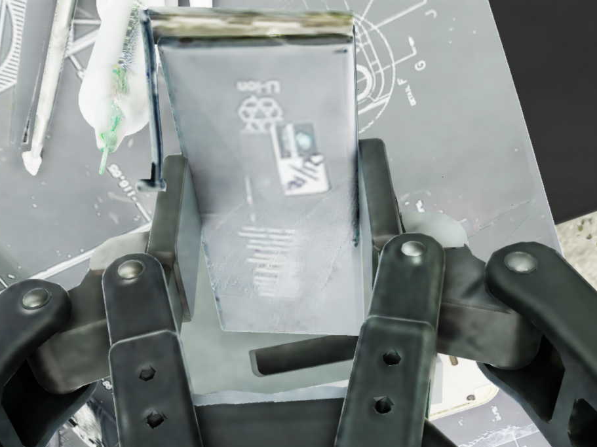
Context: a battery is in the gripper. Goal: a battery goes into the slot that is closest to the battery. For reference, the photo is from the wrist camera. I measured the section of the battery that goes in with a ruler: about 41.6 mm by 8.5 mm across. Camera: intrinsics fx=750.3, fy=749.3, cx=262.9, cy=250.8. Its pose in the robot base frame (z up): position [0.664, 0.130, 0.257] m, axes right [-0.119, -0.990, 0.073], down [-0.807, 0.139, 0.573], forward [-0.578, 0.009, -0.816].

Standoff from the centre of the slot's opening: 2.1 cm
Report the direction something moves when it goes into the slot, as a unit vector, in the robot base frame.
[-1.00, 0.00, 0.00]
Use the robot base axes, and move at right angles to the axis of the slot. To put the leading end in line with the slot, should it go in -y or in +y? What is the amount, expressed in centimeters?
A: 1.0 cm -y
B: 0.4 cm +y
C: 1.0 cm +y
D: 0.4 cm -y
A
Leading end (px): (292, 325)
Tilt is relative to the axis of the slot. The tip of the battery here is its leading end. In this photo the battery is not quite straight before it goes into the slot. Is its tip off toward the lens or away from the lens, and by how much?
Away from the lens, 8°
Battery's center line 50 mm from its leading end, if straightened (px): (273, 178)
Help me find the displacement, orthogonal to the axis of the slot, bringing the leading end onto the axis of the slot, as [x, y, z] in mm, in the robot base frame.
[0.0, -9.8, -10.2]
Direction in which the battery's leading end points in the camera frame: [0.10, 0.72, 0.69]
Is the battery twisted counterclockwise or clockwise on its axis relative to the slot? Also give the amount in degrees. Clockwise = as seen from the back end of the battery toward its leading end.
Clockwise, 16 degrees
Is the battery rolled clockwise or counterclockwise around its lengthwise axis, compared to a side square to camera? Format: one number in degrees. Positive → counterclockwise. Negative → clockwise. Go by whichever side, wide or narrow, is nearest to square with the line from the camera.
-10
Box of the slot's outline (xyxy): [254, 325, 400, 376]
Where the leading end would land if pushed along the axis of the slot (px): (299, 377)
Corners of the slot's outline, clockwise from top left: (254, 350), (389, 325), (400, 349), (259, 376)
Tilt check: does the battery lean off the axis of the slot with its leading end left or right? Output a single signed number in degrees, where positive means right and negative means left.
-1
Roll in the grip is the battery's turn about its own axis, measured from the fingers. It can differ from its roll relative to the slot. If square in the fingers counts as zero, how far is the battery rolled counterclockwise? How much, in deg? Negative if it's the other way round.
-6
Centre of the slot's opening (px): (326, 350)
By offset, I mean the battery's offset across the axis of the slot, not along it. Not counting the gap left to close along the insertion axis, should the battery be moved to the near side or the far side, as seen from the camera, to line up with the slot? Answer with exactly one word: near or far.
far
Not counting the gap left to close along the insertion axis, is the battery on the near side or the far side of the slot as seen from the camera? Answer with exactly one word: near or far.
near
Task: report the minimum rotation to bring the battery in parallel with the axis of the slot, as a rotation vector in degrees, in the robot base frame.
[0, 8, 0]
